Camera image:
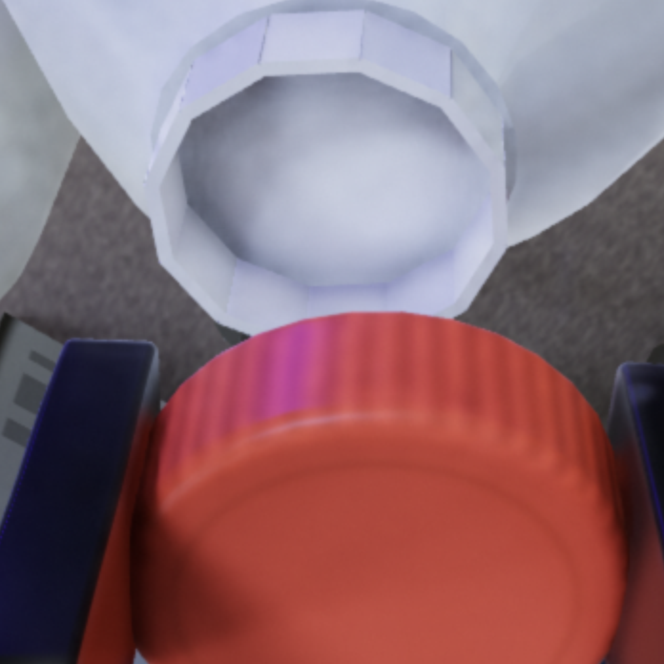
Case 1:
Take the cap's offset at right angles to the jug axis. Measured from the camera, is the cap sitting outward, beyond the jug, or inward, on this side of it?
Outward
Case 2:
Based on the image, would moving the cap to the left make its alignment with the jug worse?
No
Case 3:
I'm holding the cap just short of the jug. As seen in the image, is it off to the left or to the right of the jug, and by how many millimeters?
To the right, 6.4 mm
